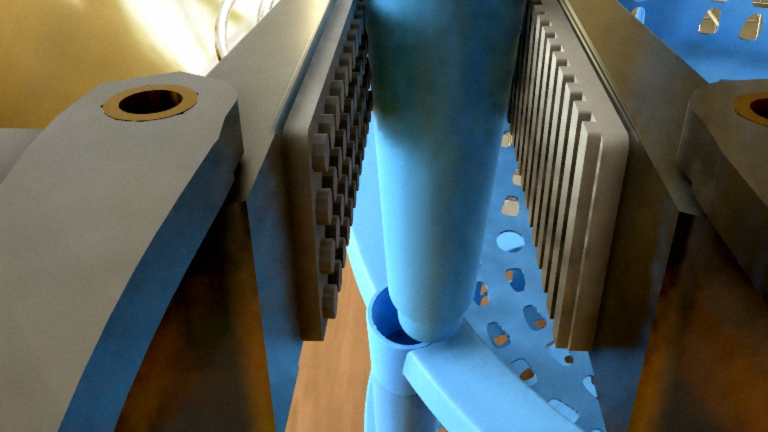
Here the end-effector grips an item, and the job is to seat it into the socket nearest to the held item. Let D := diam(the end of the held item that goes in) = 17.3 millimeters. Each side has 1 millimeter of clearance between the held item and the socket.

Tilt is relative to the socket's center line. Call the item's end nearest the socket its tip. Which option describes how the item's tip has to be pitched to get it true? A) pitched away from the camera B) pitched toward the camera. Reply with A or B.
B

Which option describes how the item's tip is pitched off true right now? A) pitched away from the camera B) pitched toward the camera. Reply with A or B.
A

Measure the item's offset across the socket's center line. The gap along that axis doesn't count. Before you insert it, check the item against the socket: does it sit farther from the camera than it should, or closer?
Closer

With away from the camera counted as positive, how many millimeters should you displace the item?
2.3 mm

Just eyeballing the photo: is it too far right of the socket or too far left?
It's too far right.

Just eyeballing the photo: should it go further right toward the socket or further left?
It should go further left.

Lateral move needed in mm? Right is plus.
-5.9 mm
